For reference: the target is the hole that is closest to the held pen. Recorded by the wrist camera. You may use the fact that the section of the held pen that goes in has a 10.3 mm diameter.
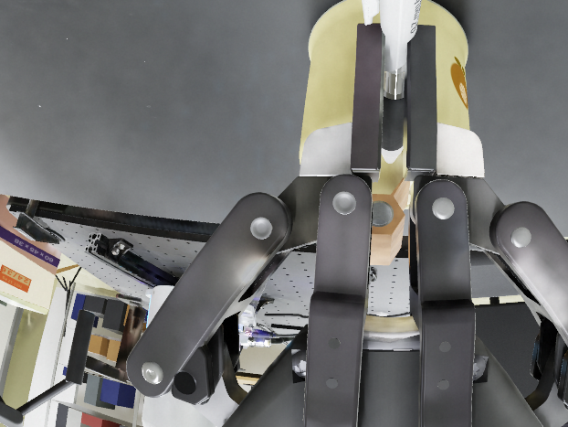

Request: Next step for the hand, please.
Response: Tilt the held pen's back end 9° further from the camera, pivoting on its leading end. Move the held pen 4 mm to the left and 10 mm nearer to the camera. Then push it straight in.
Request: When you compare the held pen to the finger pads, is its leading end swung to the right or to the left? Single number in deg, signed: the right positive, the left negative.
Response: 0
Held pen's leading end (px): (389, 159)
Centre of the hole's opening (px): (379, 213)
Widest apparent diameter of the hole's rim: 25 px
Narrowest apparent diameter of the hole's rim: 22 px
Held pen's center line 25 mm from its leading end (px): (391, 129)
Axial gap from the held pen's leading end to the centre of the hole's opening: 30 mm
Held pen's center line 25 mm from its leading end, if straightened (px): (391, 120)
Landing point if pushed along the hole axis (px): (388, 194)
